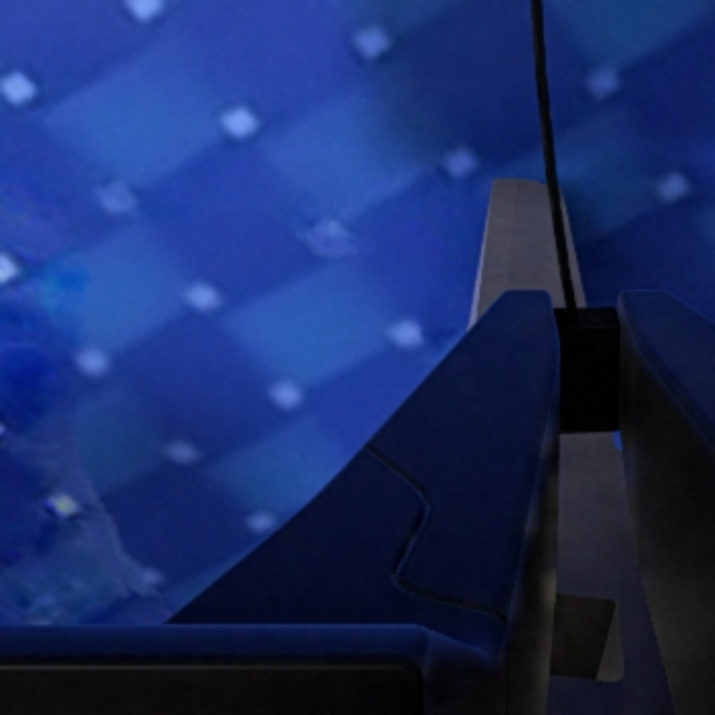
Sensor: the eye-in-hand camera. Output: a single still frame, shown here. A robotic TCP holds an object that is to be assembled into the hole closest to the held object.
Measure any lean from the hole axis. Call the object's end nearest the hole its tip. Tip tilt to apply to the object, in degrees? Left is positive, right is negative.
+10°

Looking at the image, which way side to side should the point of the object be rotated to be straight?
Left

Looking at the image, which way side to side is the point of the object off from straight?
Right

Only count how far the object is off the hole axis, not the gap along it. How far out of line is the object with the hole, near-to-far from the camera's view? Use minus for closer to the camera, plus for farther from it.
+9 mm

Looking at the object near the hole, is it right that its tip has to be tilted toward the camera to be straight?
No
